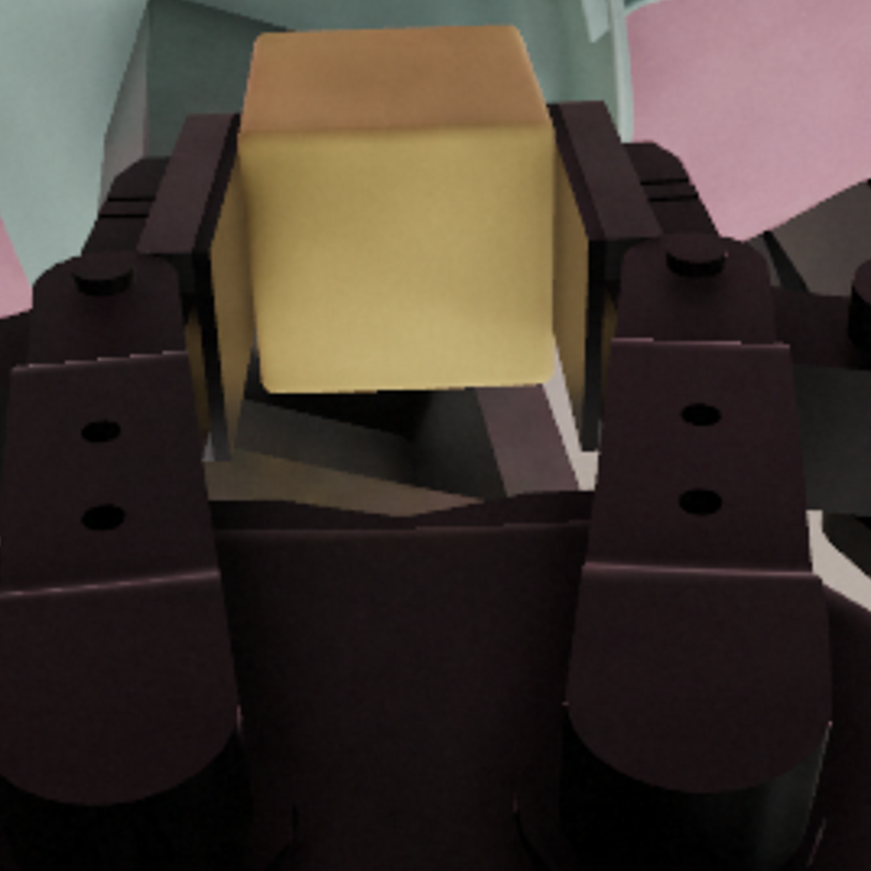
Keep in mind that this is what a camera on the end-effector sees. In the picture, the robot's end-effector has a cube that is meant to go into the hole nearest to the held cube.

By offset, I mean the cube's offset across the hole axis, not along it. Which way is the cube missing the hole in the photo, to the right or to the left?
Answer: It's missing it to the right.

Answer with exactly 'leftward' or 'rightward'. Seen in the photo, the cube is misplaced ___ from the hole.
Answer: rightward

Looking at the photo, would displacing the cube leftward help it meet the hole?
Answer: Yes

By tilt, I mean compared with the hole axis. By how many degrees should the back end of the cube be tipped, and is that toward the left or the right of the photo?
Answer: 22°, toward the right.

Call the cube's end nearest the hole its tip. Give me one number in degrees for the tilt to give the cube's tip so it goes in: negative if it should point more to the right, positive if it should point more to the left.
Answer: +22°

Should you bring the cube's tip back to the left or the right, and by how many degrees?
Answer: The left, 22°

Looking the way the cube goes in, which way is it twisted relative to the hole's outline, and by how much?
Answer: Clockwise, 7°
